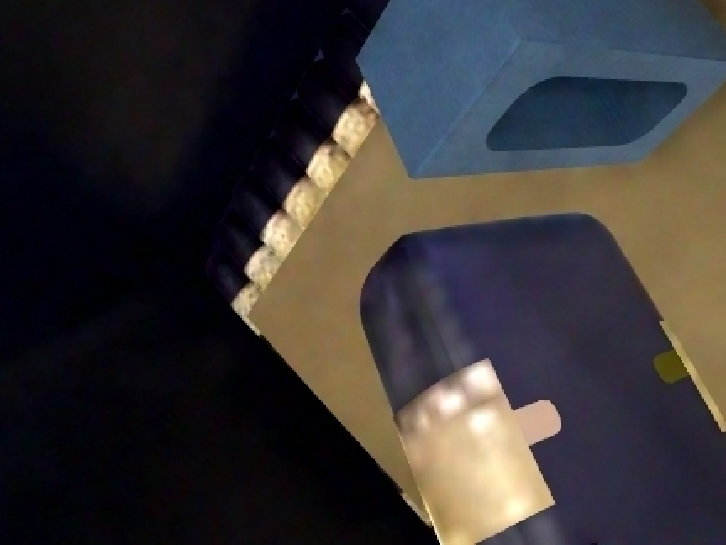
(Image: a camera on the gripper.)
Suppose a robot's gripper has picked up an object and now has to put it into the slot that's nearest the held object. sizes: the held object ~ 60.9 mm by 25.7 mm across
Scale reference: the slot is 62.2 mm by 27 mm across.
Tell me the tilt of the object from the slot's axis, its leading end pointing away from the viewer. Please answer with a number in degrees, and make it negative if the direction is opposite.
1

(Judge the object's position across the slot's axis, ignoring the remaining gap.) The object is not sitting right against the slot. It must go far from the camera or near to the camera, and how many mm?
Far from the camera, by 20 mm.

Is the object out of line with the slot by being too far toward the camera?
Yes

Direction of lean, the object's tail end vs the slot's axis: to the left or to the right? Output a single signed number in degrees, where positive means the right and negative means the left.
0

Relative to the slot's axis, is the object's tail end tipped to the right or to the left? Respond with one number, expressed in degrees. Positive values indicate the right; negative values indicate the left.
0
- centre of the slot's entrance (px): (594, 115)
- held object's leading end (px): (480, 235)
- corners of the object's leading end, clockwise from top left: (400, 224), (581, 204), (540, 243), (361, 271)
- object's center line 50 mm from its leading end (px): (592, 468)
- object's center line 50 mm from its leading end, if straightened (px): (594, 467)
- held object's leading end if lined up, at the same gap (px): (635, 182)
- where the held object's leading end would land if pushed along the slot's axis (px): (443, 158)
